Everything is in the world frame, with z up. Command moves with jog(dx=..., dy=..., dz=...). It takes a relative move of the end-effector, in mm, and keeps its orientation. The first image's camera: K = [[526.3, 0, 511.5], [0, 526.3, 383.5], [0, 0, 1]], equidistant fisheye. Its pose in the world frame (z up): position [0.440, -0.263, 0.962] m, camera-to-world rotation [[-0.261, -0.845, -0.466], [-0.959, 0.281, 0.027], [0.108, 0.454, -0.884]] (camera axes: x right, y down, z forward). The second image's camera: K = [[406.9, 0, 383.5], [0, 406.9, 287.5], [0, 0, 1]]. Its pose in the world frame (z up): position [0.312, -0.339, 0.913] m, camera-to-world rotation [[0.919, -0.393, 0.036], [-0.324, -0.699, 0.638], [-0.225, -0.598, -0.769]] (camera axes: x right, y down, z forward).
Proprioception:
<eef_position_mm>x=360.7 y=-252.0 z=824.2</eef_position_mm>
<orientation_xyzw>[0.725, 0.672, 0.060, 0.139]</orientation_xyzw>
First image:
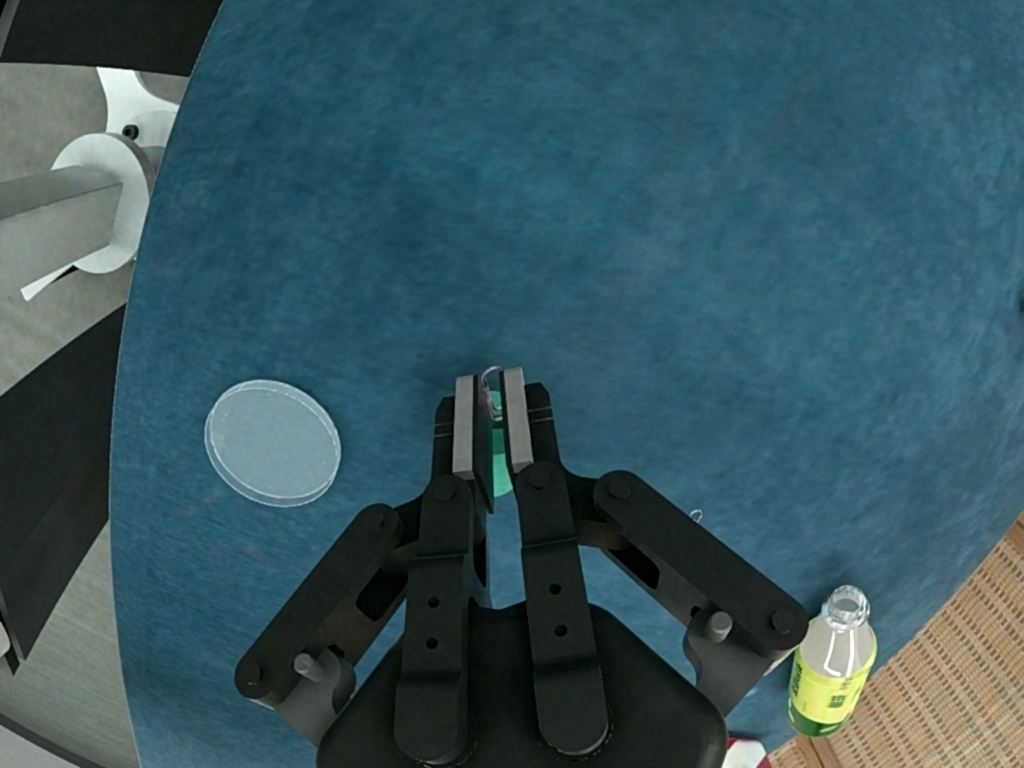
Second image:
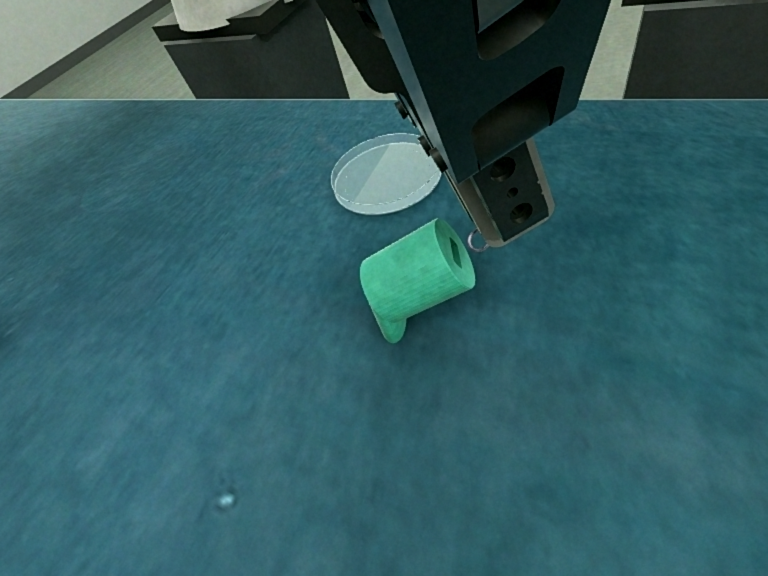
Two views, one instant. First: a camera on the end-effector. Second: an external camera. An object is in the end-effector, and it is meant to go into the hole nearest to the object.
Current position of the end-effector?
x=360.7 y=-252.0 z=824.2
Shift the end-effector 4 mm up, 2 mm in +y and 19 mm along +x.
jog(dx=19.0, dy=2.0, dz=4.0)
